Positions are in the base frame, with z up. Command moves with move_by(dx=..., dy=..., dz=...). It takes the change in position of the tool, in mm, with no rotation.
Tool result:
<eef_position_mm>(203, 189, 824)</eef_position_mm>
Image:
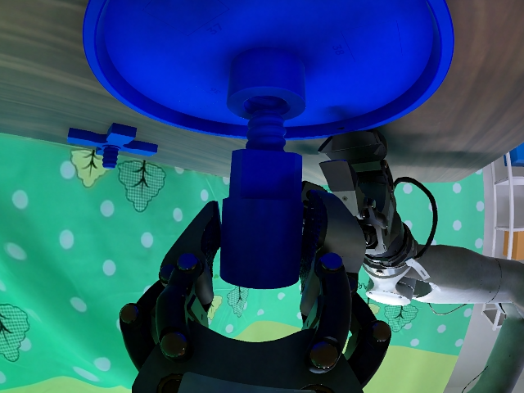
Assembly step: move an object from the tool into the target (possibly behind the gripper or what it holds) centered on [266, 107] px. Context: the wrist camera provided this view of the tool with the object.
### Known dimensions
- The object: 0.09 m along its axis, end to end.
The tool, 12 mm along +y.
move_by(dx=0, dy=12, dz=0)
